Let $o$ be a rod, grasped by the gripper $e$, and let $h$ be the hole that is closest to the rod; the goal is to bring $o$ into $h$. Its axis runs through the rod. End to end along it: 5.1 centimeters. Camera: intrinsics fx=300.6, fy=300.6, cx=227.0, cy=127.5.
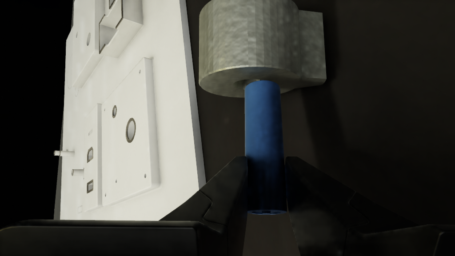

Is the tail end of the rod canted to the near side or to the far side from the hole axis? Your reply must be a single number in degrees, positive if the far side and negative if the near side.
-13
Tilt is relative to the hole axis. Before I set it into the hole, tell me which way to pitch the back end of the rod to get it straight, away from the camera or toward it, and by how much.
Away from the camera by 13°
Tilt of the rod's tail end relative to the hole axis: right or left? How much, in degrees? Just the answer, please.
0 deg
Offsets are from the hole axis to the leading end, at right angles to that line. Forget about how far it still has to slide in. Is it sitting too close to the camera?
Yes
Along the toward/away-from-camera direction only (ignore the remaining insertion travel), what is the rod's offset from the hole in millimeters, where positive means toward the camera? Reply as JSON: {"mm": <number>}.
{"mm": 7.4}
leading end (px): (262, 87)
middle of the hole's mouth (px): (249, 84)
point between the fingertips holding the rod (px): (262, 170)
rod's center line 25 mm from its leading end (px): (264, 144)
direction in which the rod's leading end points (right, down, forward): [0.01, -0.93, 0.37]
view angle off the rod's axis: 60 deg
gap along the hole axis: 3.5 mm
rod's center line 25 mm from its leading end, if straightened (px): (263, 147)
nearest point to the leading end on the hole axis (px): (250, 92)
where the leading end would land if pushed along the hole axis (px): (261, 78)
